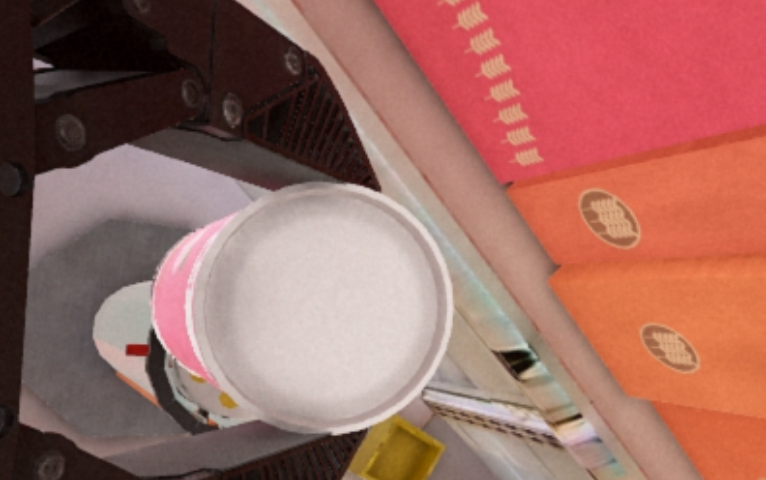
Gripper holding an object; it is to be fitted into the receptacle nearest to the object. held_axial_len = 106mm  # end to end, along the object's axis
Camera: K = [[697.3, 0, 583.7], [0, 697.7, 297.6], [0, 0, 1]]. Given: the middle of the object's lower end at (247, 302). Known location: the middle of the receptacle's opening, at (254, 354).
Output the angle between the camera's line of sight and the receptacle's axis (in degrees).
15 deg
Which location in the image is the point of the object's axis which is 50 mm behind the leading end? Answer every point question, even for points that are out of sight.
(281, 304)
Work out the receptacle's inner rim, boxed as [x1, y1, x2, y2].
[166, 277, 331, 430]
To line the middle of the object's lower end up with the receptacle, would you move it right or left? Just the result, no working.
right
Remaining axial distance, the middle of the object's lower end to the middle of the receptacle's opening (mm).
Hard to tell from nearly end-on: probably 15 to 49 mm. A side view would settle it.
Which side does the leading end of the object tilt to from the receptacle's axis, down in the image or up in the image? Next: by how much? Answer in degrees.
0 deg
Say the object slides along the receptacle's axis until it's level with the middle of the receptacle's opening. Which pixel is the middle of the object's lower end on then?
(218, 301)
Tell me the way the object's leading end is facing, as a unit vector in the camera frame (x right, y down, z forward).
[-0.60, -0.01, 0.80]
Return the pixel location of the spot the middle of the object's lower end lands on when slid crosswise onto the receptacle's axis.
(286, 362)
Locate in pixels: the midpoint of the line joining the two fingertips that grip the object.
(337, 307)
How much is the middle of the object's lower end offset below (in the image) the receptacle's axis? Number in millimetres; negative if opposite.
-22.8
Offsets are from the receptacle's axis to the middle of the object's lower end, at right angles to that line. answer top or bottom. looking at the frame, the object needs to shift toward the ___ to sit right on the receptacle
bottom
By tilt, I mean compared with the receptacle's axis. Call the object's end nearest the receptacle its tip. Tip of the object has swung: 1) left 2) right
2
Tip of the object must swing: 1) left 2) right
1
